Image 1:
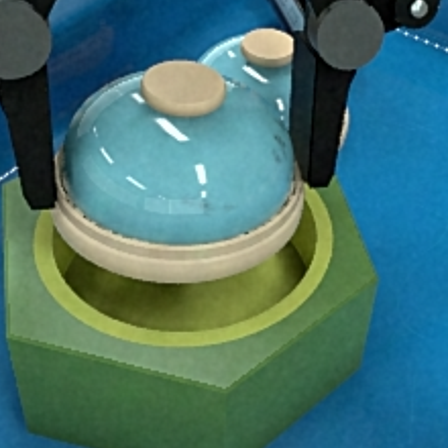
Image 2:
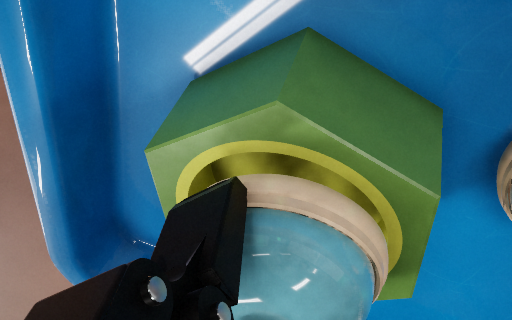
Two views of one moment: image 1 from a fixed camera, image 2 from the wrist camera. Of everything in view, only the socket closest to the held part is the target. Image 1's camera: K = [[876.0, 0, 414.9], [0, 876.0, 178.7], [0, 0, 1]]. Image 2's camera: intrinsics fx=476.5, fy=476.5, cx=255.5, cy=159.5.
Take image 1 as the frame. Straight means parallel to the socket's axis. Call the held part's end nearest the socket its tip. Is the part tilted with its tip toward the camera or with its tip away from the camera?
It's tilted 3° with its tip toward the camera.
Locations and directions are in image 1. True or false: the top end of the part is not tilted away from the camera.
False
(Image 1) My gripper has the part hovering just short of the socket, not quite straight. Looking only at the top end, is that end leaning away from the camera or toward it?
Away from the camera.
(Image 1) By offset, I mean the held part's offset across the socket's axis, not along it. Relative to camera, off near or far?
Far
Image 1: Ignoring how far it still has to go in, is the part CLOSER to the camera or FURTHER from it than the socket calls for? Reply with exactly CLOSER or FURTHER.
FURTHER
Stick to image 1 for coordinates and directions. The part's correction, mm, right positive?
2.3 mm
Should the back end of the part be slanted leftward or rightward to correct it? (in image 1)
It should be slanted leftward.
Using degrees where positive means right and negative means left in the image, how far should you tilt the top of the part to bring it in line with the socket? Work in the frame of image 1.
-2°
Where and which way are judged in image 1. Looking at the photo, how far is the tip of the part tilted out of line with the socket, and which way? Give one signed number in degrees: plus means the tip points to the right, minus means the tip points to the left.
-2°
